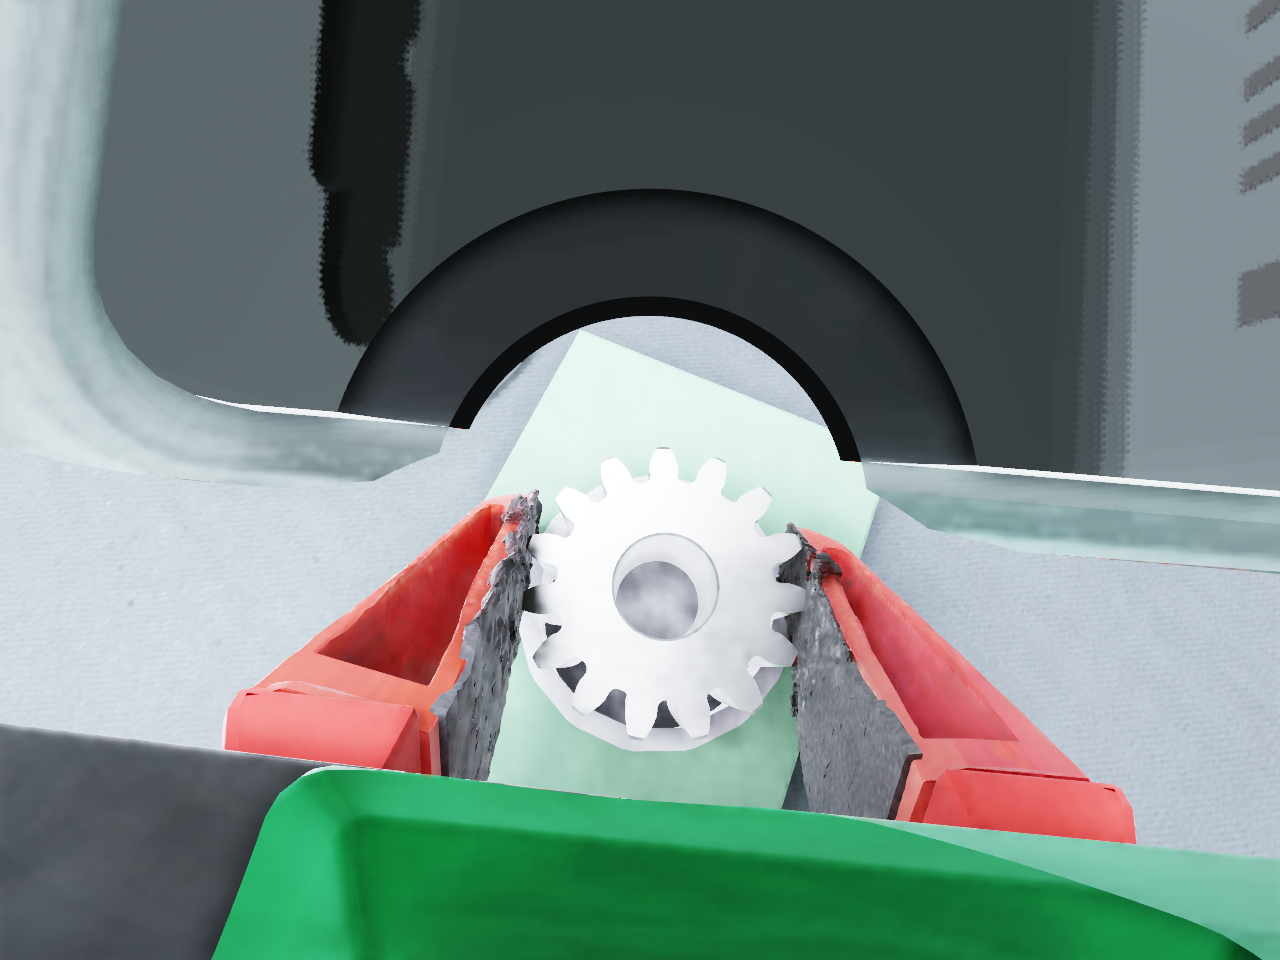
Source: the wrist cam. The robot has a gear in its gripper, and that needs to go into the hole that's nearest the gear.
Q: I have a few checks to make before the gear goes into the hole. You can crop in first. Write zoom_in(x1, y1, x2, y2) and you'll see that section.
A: zoom_in(410, 420, 810, 820)
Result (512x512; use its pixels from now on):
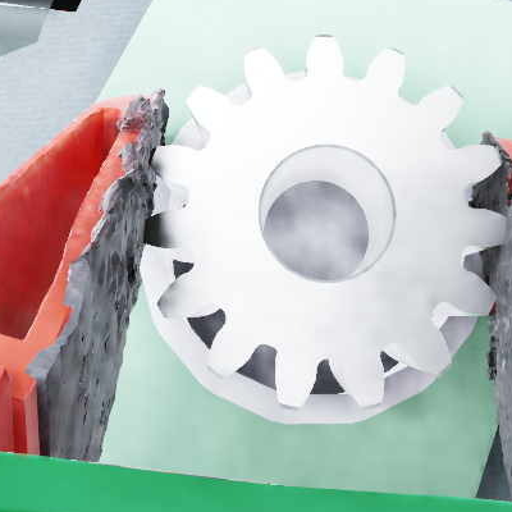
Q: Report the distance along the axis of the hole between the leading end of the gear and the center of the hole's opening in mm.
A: Can't tell exactly from nearly end-on: about 0 to 8 mm. A side view would help.
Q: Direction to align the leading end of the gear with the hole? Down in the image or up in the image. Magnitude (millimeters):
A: 0 mm
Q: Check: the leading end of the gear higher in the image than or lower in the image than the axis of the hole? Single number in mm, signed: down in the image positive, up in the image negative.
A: 0
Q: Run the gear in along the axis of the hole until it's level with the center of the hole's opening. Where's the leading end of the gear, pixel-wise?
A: [314, 236]
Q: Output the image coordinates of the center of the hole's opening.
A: [315, 234]
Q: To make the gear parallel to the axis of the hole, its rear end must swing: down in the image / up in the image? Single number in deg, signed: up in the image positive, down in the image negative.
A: 5
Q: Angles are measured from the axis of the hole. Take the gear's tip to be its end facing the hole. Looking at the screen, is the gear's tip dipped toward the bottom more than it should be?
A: No
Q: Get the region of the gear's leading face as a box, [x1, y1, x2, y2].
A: [166, 88, 463, 390]
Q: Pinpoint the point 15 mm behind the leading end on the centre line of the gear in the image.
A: [322, 221]
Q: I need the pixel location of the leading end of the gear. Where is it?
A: [316, 233]
